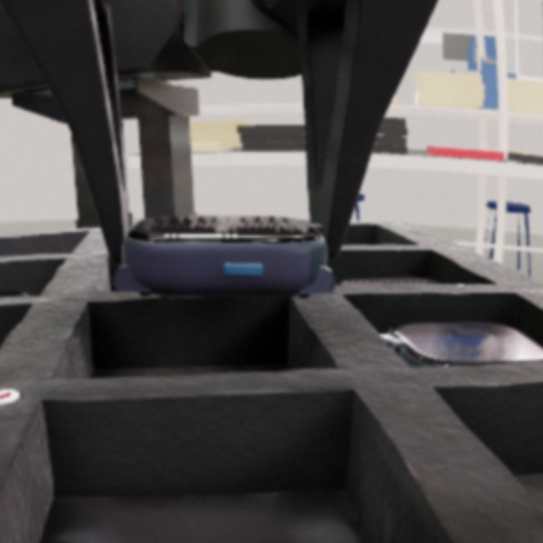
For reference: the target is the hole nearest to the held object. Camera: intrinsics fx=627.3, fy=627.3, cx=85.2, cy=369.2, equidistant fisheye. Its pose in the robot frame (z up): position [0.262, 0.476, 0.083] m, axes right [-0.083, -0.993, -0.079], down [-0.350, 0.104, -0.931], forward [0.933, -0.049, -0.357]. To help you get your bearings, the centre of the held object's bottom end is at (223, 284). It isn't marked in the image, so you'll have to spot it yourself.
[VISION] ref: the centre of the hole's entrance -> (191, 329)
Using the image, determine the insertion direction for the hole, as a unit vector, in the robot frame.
[0.00, 0.00, -1.00]
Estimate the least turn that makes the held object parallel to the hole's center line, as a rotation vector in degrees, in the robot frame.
[-1, 1, 0]
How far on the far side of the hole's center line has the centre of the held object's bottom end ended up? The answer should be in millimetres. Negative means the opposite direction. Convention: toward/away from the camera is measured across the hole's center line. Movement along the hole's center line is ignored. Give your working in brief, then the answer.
Lower end at (223, 284), hole at (191, 329)
Gap along the axis ≈ 10.5 mm
Pushed straight in, it lands at (224, 327)
Its miss has a component of 1.9 px farther from the camera
Scale that way ≈ 1.28 px/mm
Offset = 1.9 / 1.28 = 1.5 mm
=> 1.5
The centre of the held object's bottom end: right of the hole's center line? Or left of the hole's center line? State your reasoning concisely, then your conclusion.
Lower end at (223, 284), hole at (191, 329)
Gap along the axis ≈ 10.5 mm
Pushed straight in, it lands at (224, 327)
Its miss has a component of 32.8 px right
Scale that way ≈ 4.17 px/mm
Offset = 32.8 / 4.17 = 7.9 mm
=> Right
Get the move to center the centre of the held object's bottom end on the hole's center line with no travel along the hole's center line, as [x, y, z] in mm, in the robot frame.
[0.6, 8.0, 0.0]
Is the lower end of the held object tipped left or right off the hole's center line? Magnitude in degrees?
Left, 1°
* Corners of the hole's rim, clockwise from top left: (86, 301), (290, 295), (342, 372), (47, 380)
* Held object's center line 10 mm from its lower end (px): (223, 242)
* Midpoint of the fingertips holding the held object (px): (223, 254)
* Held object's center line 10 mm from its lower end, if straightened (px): (222, 242)
